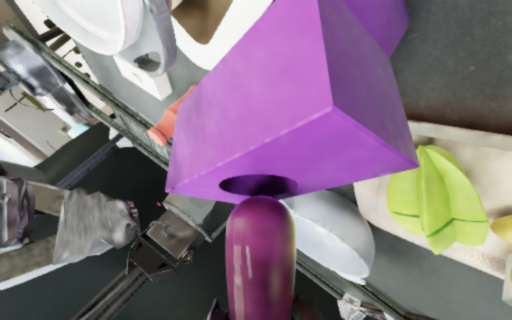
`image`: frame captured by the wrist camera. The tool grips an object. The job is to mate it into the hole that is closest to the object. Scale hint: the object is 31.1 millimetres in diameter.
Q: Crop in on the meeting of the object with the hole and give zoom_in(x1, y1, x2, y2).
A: zoom_in(170, 100, 390, 320)
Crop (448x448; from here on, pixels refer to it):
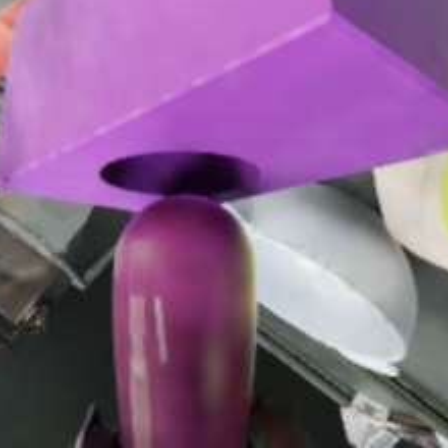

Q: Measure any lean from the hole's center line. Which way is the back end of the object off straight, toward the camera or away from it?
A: Toward the camera, by 5°.

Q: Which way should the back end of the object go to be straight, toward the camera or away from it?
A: Away from the camera, by 5°.

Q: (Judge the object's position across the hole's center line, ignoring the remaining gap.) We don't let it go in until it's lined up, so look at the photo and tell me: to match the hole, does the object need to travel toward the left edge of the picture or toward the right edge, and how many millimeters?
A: Toward the left edge, 1.2 mm

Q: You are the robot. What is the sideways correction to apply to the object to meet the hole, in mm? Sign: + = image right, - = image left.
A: -1.2 mm

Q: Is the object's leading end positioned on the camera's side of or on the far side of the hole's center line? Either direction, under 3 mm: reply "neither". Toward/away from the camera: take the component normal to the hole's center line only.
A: Far side

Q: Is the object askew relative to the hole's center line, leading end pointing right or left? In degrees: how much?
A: 1° right
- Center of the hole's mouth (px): x=179, y=177
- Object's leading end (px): x=185, y=198
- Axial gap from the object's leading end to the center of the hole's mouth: 0.0021 m
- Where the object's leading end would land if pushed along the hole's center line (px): x=185, y=189
